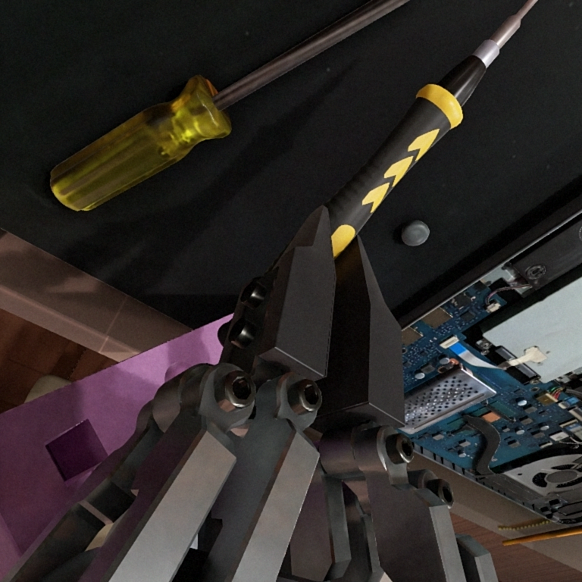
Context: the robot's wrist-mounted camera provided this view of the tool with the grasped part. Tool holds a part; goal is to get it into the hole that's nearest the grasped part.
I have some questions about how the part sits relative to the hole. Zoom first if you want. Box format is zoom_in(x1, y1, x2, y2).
zoom_in(110, 280, 280, 450)
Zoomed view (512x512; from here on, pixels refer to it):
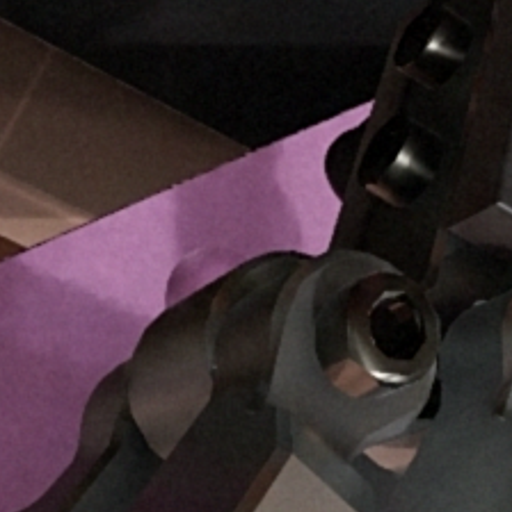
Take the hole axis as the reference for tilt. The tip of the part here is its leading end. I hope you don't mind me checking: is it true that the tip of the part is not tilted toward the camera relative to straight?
No
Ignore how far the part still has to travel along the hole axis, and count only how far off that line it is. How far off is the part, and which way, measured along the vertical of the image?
3.9 mm toward the top
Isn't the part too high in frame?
Yes
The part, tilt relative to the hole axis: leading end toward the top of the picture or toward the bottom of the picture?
Down
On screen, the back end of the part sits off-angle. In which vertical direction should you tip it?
Down
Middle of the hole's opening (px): [227, 314]
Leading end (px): [360, 197]
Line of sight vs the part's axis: 65°
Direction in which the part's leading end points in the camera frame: [-0.65, 0.73, 0.23]
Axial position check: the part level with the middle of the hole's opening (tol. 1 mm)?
No
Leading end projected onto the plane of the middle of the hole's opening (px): [209, 289]
